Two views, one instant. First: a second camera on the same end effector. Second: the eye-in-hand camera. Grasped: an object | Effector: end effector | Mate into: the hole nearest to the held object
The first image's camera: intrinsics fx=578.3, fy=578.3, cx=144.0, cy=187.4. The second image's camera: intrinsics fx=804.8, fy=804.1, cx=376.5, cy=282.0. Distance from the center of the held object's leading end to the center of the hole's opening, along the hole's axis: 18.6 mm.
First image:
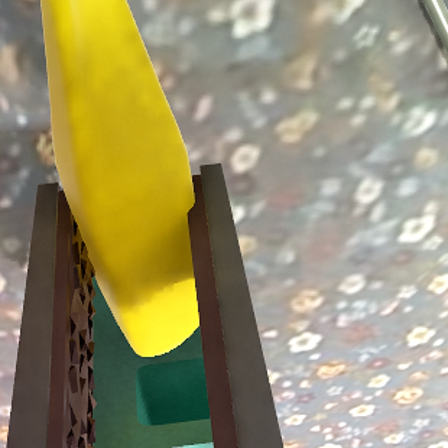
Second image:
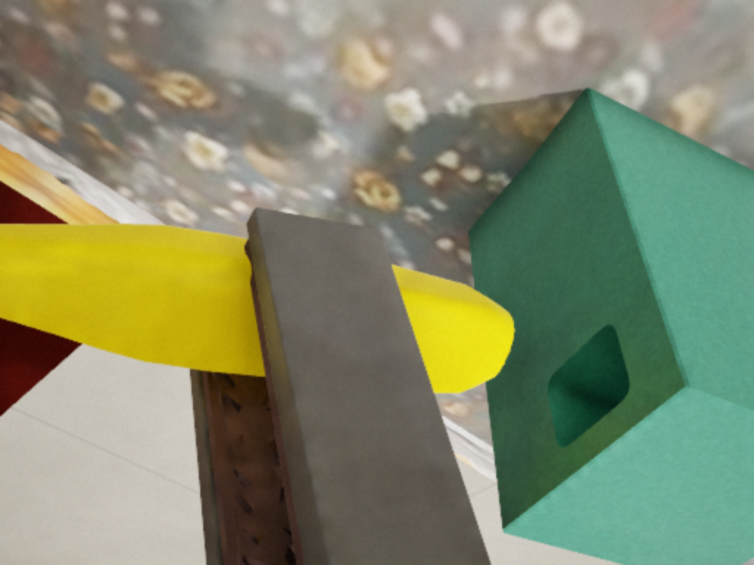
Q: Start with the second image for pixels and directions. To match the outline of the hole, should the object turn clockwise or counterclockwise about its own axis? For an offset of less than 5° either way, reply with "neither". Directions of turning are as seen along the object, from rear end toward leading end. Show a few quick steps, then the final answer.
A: Across its leading end, its midline runs from (478, 376) to (507, 308)
Matched to the hole, that would run from (471, 365) to (514, 319)
So it's rolled about 25° counterclockwise
So: Clockwise
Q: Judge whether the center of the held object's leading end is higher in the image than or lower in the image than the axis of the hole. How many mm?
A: Higher, 1.8 mm
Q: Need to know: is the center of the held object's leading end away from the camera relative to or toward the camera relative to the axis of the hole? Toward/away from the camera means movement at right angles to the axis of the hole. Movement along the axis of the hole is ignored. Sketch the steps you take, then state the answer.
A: The second image: leading end at (492, 343), hole at (585, 386)
The first image: leading end at (162, 330), hole at (177, 390)
Let g be the gap along the axis, d the offset away from the second image's camera, and s the offset downward in the second image
s ≈ -1.8 mm
In the second image it looks 17.3 mm out along the axis: 0.82 g + 0.57 d = 17.3
In the first image it looks -0.8 mm across the axis (right is positive): -0.63 d - 0.77 s = -0.8
Solving: g = 18.7 mm, d = 3.5 mm
So: Away
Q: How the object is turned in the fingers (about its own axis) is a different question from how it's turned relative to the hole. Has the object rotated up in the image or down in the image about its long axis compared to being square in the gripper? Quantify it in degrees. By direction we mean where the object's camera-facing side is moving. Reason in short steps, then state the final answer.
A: Across its leading end, its midline runs from (478, 376) to (507, 308)
Square in the fingers, that would run from (471, 364) to (515, 320)
So it's rolled about 27° up in the image
So: Up, 27°
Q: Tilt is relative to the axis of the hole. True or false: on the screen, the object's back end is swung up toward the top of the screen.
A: False
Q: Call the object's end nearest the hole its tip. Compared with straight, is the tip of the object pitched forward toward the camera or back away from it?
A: The tip is pitched back away from the camera.
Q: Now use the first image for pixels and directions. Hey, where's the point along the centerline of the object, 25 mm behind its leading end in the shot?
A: (149, 276)
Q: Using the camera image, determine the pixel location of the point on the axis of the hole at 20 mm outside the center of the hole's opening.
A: (168, 339)
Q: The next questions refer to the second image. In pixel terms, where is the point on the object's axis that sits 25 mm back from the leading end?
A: (369, 324)
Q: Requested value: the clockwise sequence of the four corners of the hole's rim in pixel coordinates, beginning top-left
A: (545, 380), (612, 318), (633, 392), (558, 453)
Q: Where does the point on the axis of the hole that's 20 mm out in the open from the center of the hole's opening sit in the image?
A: (491, 353)
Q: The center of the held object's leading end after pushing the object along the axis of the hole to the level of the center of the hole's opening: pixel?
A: (578, 373)
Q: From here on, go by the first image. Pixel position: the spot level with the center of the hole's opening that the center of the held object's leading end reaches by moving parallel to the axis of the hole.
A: (171, 377)
